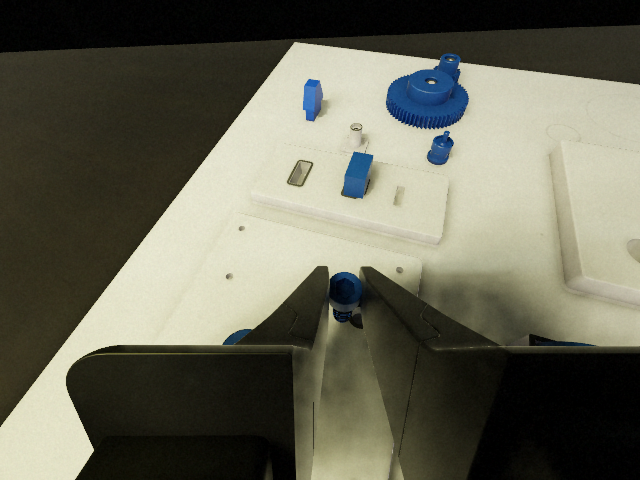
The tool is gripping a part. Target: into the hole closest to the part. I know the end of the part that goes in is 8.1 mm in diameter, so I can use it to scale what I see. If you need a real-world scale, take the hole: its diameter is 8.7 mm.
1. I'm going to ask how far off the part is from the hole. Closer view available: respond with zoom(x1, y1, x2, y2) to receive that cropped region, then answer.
zoom(290, 260, 390, 360)
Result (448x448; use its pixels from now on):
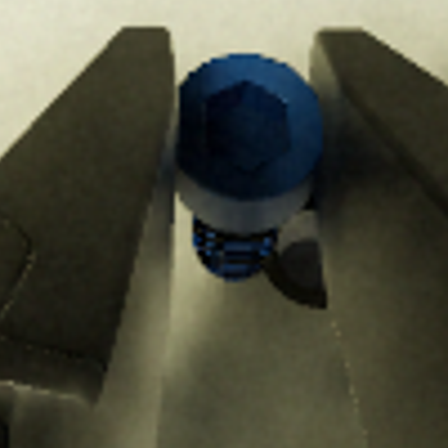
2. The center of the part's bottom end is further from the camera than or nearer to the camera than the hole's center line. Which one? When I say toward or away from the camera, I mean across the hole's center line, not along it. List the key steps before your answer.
Lower end at (233, 239), hole at (318, 248)
Gap along the axis ≈ 11.8 mm
Pushed straight in, it lands at (229, 277)
Its miss has a component of 47.3 px nearer to the camera
Scale that way ≈ 9.34 px/mm
Offset = 47.3 / 9.34 = 5.1 mm
Final answer: Nearer
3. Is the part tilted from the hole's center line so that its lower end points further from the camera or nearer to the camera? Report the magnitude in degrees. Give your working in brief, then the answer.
Lower end at (233, 239)
20 mm back along its center line: (241, 162)
If it were straight, that would be at (240, 159)
The difference has a component of 2.9 px nearer to the camera
At about 11.21 px/mm, that's 2.9 / 11.21 = 0.3 mm
Its rear end leans asin(0.3 / 20) = 1° that way, so its lower end points further from the camera
Final answer: 1 degree further
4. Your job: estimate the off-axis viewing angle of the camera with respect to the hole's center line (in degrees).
19
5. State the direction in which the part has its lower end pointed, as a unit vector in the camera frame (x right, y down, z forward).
[0.03, 0.53, 0.85]
